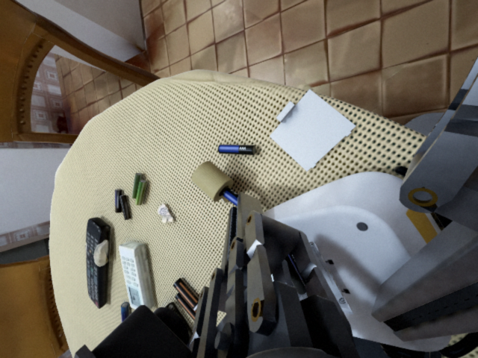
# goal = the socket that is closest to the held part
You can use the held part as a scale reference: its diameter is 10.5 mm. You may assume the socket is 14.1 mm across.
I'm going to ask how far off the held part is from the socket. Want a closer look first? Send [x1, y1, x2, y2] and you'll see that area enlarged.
[180, 140, 280, 240]
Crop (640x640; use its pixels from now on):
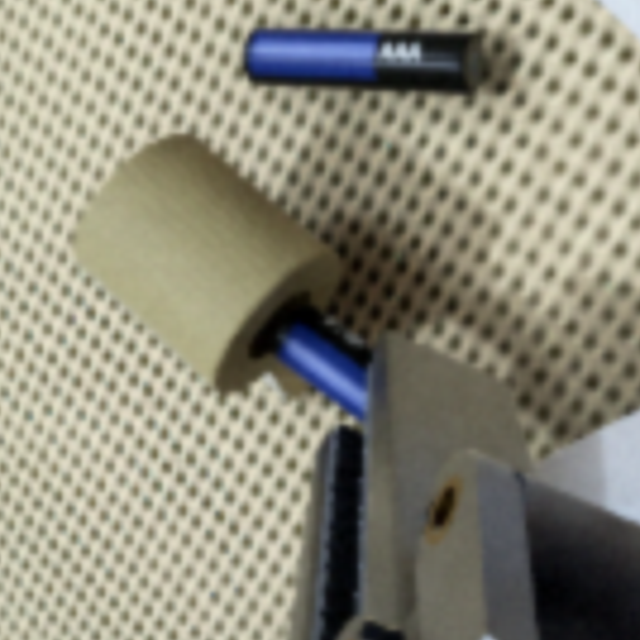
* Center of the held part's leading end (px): [290, 328]
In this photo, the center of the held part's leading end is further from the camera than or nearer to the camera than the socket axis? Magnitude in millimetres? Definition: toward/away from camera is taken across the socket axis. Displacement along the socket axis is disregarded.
Unclear from this view: probably between 8 mm nearer and 2 mm further. I'd look again from closer, or from another side.
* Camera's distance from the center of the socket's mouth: 18.2 cm
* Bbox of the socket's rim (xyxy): [248, 290, 311, 360]
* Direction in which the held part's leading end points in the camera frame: [-0.78, -0.54, 0.32]
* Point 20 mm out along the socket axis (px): [372, 406]
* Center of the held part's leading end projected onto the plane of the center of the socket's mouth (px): [283, 321]
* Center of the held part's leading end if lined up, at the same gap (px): [287, 331]
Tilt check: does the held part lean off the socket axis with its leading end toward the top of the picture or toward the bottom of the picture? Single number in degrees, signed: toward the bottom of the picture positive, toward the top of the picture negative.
4
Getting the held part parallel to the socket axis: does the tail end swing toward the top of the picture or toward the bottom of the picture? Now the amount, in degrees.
Down, 4 degrees
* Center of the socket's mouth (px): [280, 325]
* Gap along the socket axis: 2 mm
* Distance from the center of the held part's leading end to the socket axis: 1 mm
